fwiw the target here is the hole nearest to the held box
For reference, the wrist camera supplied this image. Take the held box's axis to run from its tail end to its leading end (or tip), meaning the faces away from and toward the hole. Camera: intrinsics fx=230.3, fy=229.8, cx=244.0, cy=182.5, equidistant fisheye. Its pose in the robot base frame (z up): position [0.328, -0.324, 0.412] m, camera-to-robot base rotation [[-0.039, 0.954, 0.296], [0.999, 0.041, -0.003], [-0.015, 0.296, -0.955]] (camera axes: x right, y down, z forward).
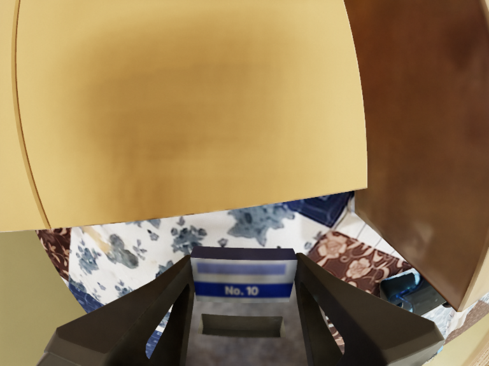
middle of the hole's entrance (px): [241, 326]
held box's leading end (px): [242, 296]
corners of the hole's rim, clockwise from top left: [201, 313], [282, 316], [286, 337], [197, 334]
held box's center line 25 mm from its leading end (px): [244, 257]
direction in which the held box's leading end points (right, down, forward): [-0.03, 0.98, 0.21]
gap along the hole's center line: 33 mm
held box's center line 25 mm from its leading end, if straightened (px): [244, 260]
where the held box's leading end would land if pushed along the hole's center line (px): [241, 330]
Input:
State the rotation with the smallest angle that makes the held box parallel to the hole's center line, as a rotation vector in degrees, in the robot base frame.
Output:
[0, 5, -1]
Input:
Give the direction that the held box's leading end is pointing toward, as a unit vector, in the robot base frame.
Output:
[1.00, 0.01, 0.09]
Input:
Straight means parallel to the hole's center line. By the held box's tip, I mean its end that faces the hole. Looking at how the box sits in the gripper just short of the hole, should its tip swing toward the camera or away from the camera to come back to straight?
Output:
Its tip should swing 5.4° away from the camera.
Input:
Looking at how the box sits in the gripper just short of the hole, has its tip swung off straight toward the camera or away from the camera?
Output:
Its tip has swung 5.4° toward the camera.
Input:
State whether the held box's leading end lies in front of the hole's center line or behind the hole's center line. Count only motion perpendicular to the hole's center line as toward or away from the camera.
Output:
in front
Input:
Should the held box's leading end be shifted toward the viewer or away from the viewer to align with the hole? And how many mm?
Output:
away, 4 mm
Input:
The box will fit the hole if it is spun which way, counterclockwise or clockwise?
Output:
clockwise
